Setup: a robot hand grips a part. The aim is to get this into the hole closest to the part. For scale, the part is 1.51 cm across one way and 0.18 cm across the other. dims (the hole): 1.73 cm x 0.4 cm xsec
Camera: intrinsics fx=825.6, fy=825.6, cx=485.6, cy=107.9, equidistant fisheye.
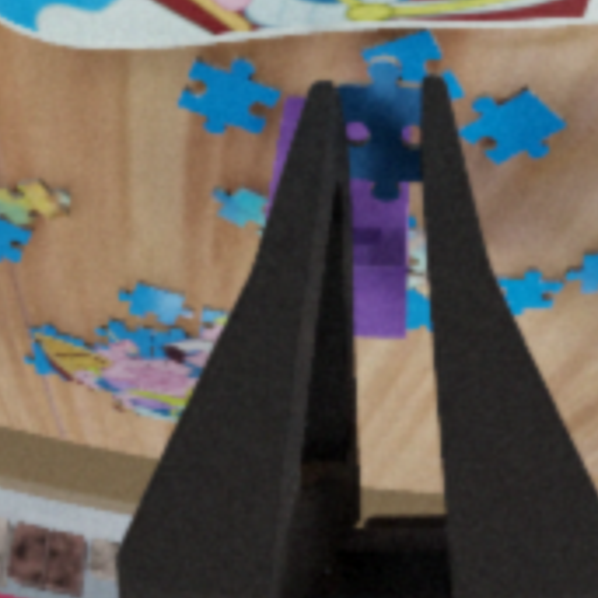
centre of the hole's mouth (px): (335, 235)
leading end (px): (386, 198)
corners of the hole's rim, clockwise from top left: (291, 225), (381, 228), (380, 245), (289, 242)
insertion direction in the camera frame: [-0.08, 0.70, 0.71]
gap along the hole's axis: 12 mm
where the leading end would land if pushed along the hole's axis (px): (386, 237)

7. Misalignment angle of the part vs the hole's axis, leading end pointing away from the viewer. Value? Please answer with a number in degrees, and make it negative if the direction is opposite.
-9

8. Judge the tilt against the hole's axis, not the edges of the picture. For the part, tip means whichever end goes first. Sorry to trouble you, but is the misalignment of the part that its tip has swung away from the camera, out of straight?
No

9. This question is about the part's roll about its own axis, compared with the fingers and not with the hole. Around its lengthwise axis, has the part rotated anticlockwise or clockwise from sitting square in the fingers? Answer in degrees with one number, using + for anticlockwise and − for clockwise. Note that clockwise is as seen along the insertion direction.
-1

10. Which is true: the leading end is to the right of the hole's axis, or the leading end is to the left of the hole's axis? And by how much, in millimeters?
right, 10 mm
